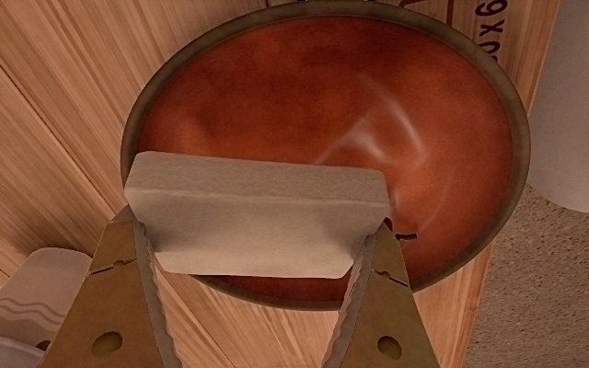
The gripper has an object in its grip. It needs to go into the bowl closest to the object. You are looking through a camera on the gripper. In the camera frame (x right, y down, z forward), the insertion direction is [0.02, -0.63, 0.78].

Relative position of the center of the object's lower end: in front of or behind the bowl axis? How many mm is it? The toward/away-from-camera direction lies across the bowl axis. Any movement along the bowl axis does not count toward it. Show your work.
Leading end at [262, 210], bowl at [319, 212]
Gap along the axis ≈ 15.5 mm
Pushed straight in, it lands at [265, 189]
Its miss has a component of 21.4 px toward the viewer
Scale that way ≈ 1.41 px/mm
Offset = 21.4 / 1.41 = 15.2 mm
=> in front, 15.2 mm
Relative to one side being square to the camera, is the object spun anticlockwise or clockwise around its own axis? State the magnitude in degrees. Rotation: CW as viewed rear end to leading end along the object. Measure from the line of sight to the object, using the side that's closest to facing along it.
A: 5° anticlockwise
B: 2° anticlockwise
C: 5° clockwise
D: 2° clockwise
D
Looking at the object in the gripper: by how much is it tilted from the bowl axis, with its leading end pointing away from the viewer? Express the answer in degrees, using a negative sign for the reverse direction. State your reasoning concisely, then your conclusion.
If it were straight, the object would be seen about 44° from end-on
It's seen about 59° from end-on
Its rear end leans 59 - 44 = 15° away from the viewer, so its leading end points toward the viewer
=> -15
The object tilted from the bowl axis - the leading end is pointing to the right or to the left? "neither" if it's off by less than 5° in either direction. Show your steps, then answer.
Leading end at [262, 210]
10 mm back along its center line: [261, 229]
If it were straight, that would be at [259, 225]
The difference has a component of 1.0 px to the right
At about 2.22 px/mm, that's 1.0 / 2.22 = 0.5 mm
Its rear end leans asin(0.5 / 10) = 3° that way, so its leading end points to the left
=> neither
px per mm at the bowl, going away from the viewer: 1.3
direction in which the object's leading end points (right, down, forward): [-0.02, -0.82, 0.58]
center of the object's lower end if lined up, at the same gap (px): [320, 234]
